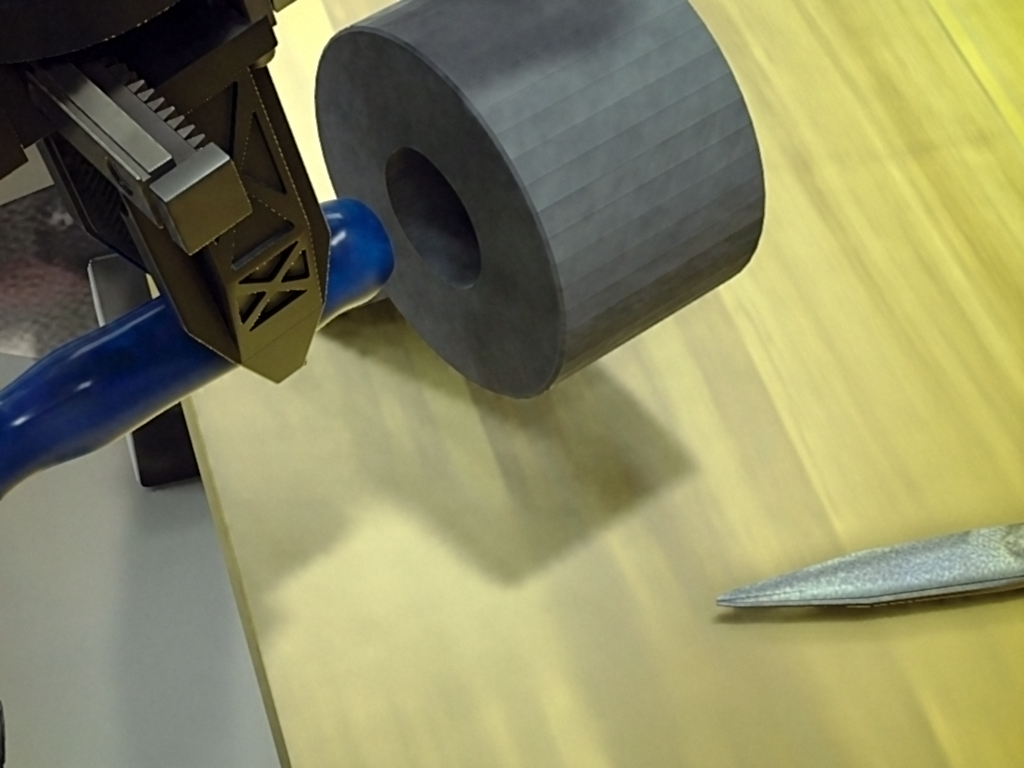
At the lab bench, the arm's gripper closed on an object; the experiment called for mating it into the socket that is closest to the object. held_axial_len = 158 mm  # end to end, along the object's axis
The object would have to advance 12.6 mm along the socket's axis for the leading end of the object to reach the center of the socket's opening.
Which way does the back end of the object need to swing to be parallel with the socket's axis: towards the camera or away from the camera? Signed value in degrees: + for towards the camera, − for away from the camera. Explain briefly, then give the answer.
If it were straight, the object would be seen about 67° from end-on
It's seen about 67° from end-on
Its back end leans 67 - 67 = 0°
Answer: 0
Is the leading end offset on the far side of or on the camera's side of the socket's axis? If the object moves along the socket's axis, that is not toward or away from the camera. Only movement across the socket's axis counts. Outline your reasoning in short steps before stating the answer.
Leading end at (372, 235), socket at (432, 218)
Gap along the axis ≈ 12.6 mm
Pushed straight in, it lands at (430, 203)
Its miss has a component of 5.3 px towards the camera
Scale that way ≈ 2.39 px/mm
Offset = 5.3 / 2.39 = 2.2 mm
Answer: camera's side
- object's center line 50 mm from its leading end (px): (127, 372)
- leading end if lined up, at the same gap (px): (374, 250)
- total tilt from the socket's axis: 1°
